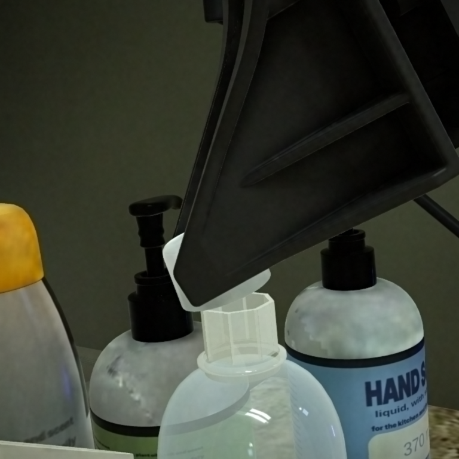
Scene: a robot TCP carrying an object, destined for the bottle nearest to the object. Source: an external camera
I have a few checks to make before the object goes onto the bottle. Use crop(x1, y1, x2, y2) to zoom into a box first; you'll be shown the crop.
crop(120, 220, 300, 400)
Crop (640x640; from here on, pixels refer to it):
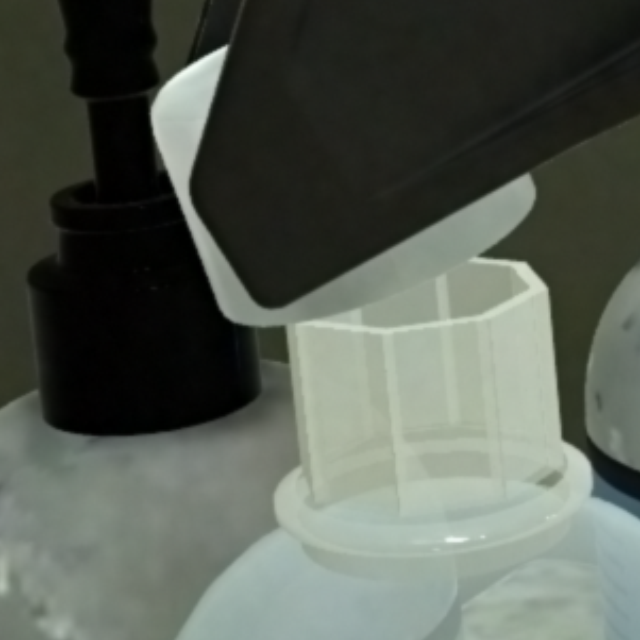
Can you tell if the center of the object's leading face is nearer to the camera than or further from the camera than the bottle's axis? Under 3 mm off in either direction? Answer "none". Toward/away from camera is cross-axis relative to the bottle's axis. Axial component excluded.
none
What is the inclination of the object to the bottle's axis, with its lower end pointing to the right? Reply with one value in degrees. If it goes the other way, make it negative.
15
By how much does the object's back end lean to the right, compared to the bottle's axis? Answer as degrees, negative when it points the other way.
-15
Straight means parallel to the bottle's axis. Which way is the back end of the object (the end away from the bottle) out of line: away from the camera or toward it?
Toward it
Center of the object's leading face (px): (378, 249)
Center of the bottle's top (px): (413, 292)
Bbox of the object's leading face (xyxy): [222, 177, 537, 328]
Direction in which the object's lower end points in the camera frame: [0.35, 0.92, 0.20]
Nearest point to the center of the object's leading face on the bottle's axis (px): (408, 244)
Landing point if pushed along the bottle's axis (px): (383, 297)
